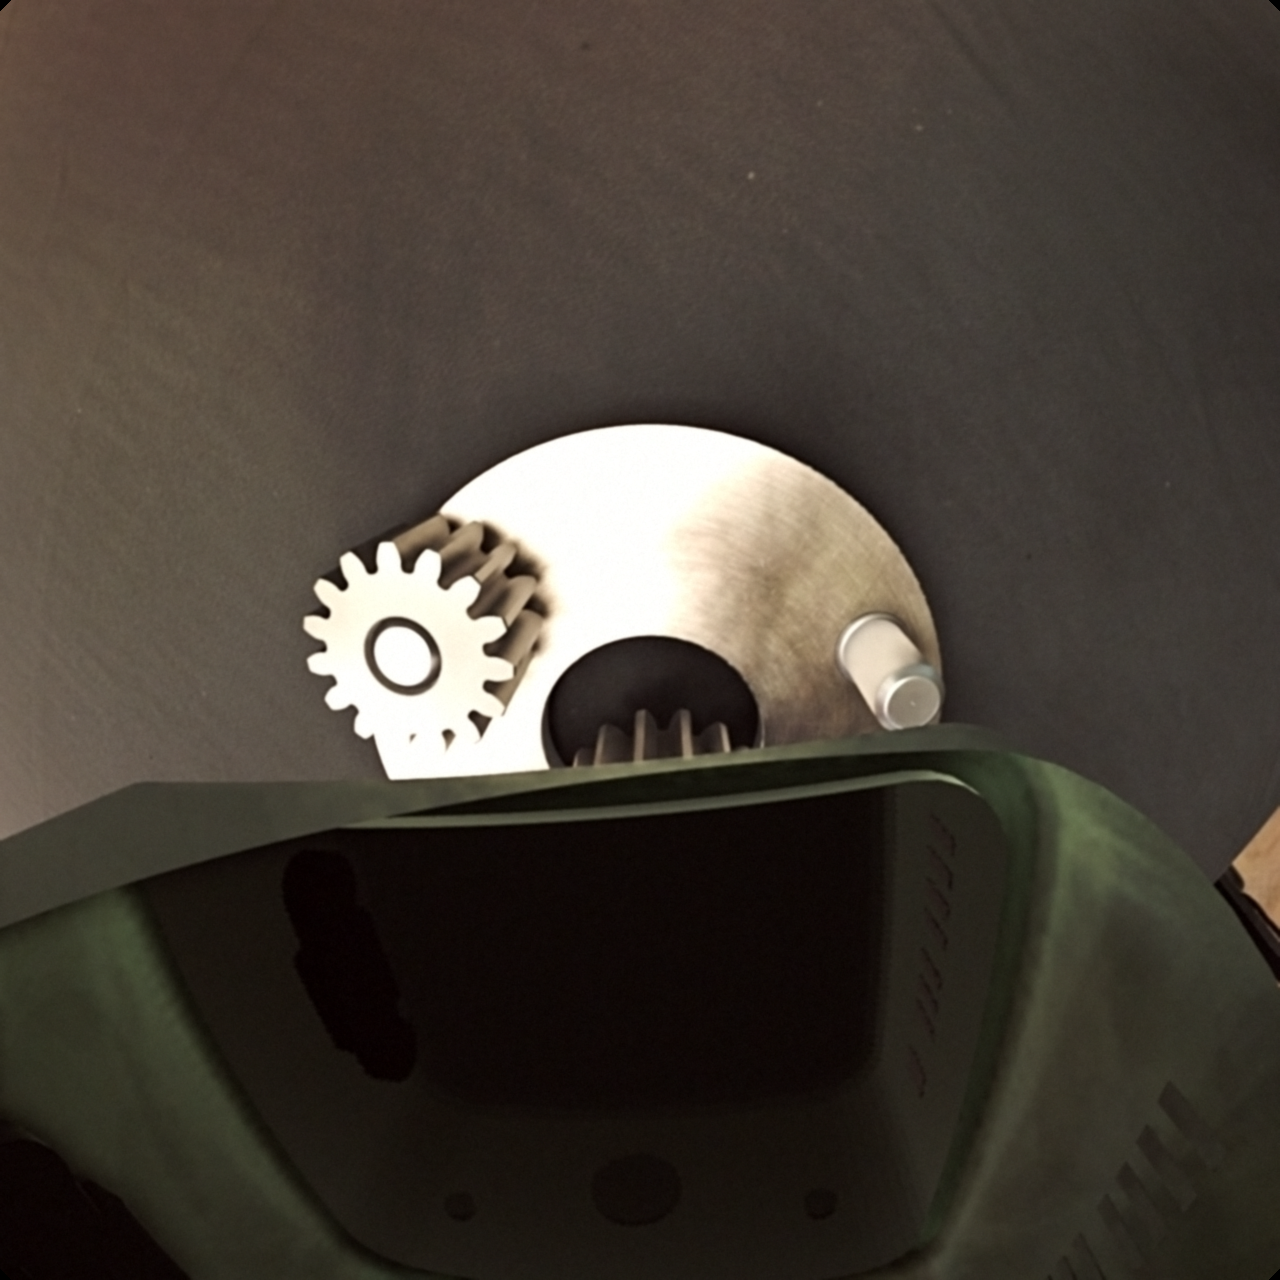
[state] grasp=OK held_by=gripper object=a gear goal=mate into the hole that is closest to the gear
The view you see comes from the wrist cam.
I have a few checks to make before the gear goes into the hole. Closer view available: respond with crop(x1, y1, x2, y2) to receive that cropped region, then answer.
crop(430, 480, 830, 880)
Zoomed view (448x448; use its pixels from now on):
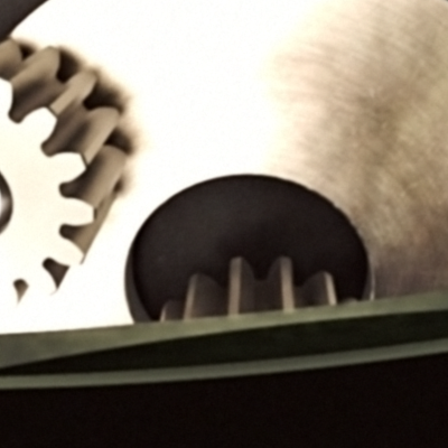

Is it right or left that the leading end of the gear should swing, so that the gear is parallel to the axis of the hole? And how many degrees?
1° right

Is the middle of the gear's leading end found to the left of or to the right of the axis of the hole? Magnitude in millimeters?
3.3 mm right

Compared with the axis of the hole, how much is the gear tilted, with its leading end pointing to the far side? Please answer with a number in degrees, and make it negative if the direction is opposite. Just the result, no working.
0

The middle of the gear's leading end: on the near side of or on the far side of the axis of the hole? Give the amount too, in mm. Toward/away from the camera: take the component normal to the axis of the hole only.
8.5 mm to the far side

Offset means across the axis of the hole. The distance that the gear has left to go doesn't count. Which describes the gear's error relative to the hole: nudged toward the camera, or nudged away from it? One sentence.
It's nudged away from the camera.
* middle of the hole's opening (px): (247, 291)
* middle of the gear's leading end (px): (261, 348)
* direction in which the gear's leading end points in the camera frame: [0.03, -0.37, 0.93]
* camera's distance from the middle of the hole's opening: 14.1 cm
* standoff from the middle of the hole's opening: 7.8 mm
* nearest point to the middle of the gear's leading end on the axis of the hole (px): (246, 312)
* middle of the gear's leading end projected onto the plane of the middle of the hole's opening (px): (262, 326)
